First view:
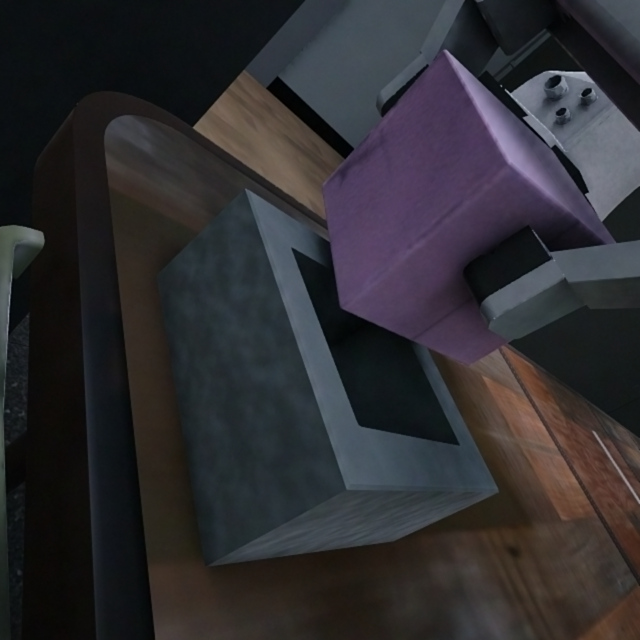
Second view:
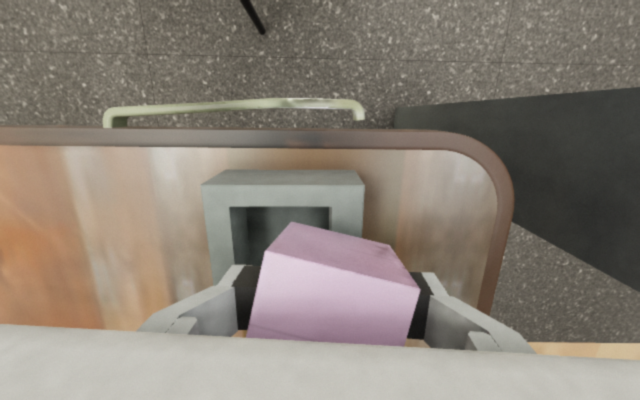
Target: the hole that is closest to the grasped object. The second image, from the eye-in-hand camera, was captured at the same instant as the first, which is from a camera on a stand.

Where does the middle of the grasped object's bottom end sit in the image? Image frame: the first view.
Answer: (393, 275)
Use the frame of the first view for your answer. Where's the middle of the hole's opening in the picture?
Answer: (379, 350)
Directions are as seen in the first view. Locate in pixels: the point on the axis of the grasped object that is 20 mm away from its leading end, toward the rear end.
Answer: (444, 232)
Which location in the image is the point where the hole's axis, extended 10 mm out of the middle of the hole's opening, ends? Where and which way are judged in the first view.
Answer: (409, 330)
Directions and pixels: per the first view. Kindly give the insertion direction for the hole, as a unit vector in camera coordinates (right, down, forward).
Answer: [-0.73, 0.55, 0.40]
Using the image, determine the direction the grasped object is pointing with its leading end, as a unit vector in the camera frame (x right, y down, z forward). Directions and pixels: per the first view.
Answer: [-0.61, 0.54, 0.58]
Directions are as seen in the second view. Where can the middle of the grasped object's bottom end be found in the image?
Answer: (328, 280)
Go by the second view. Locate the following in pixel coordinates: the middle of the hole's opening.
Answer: (282, 252)
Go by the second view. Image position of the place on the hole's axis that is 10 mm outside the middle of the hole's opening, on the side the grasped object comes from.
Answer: (279, 263)
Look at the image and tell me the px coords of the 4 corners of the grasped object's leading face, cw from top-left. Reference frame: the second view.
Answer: (291, 220), (390, 244), (364, 338), (269, 314)
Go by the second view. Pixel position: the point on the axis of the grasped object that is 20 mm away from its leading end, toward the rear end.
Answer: (327, 299)
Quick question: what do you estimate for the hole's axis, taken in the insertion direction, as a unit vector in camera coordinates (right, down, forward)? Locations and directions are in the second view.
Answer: [-0.01, -0.30, 0.95]
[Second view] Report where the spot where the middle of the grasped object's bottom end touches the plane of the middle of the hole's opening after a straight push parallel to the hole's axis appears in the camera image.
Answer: (327, 269)
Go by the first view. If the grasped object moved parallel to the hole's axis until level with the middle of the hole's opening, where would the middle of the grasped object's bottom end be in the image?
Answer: (367, 294)
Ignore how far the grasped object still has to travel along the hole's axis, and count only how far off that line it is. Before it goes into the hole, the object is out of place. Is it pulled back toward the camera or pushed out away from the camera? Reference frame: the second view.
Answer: Pushed out
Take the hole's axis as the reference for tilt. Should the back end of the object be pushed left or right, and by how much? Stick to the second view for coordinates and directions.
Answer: Right, 5°
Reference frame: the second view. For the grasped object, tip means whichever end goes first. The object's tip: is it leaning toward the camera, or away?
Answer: away
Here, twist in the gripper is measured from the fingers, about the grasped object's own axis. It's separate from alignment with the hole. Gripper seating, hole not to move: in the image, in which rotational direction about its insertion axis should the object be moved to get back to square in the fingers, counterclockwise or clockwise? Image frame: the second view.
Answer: Counterclockwise
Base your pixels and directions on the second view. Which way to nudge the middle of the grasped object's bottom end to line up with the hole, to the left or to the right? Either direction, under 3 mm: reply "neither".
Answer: Left
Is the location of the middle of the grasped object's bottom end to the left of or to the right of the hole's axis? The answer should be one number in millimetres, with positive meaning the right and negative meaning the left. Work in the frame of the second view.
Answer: 24
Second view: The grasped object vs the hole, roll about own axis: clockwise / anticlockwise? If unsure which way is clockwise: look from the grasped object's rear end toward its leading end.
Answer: Clockwise
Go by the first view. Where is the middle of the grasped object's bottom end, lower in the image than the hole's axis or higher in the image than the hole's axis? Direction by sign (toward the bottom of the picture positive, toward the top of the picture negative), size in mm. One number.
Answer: -15
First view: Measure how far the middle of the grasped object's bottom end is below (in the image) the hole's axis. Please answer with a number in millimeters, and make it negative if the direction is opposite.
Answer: -15
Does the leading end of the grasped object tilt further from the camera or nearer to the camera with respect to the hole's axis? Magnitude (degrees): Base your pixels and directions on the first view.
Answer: Further, 12°
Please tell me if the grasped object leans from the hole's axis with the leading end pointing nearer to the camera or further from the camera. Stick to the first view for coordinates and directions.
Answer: Further
